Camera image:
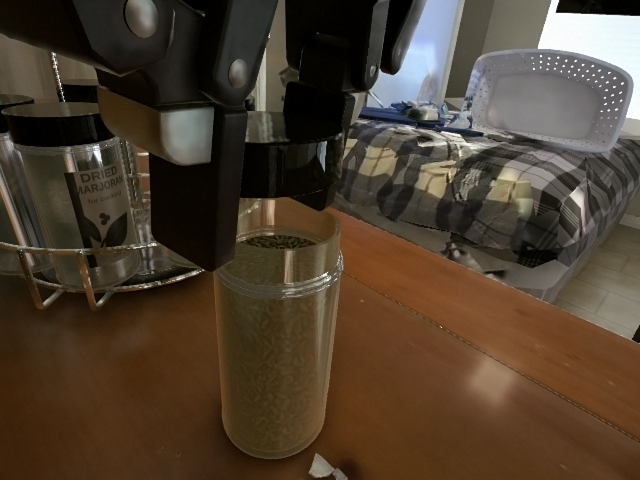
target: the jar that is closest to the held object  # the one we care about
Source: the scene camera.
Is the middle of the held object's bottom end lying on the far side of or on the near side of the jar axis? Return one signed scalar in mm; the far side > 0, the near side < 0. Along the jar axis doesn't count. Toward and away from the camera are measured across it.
-6
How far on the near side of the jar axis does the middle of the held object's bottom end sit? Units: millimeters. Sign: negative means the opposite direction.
+6
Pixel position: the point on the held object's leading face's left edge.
(178, 168)
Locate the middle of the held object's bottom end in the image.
(261, 169)
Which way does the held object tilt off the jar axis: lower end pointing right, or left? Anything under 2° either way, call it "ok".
ok
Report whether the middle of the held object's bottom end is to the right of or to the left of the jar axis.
Left
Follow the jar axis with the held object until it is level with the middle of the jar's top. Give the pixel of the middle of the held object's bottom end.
(261, 228)
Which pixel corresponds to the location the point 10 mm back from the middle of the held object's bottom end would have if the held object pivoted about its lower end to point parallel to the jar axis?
(261, 133)
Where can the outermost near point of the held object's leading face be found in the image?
(258, 199)
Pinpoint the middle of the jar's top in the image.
(279, 221)
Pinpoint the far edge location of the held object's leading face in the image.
(263, 150)
